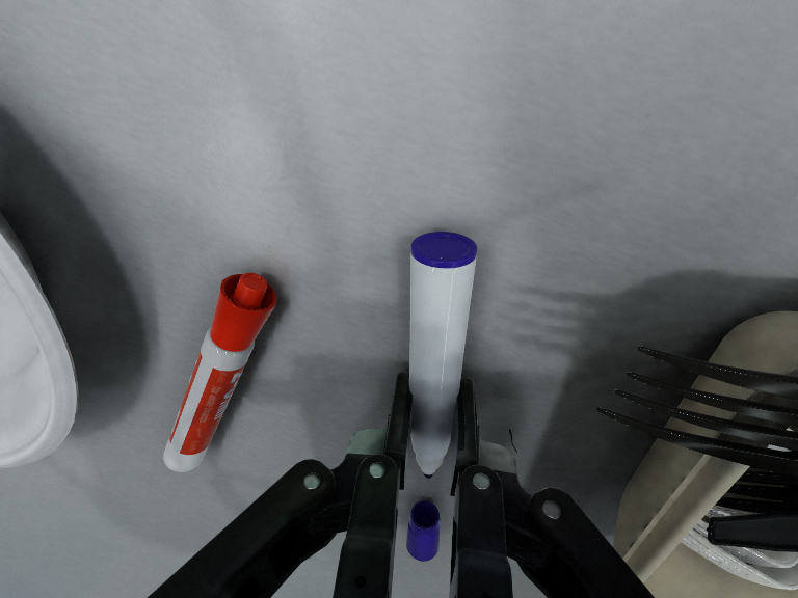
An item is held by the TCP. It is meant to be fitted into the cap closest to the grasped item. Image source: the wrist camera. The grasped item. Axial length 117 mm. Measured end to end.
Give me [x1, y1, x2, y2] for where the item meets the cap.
[370, 400, 500, 530]
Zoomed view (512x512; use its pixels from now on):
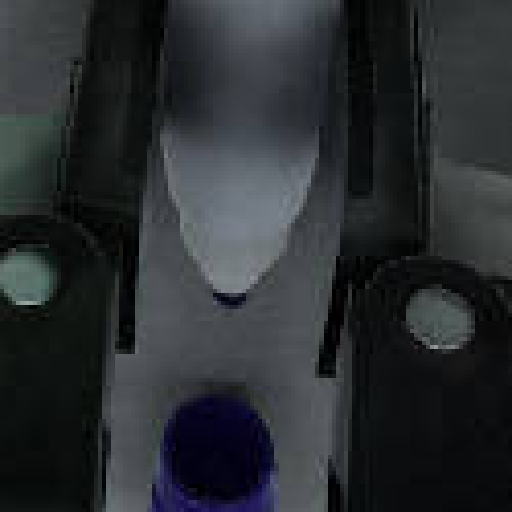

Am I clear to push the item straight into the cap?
Yes. It's lined up and straight, so slide it straight in.
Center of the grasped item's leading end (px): (232, 297)
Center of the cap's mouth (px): (217, 449)
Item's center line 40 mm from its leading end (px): (248, 79)
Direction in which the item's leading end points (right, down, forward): [0.00, 0.82, 0.58]
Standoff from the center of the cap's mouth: 33.3 mm
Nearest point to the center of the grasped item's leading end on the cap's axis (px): (231, 297)
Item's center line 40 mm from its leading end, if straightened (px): (253, 68)
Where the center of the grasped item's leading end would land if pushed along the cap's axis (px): (219, 449)
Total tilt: 2 degrees
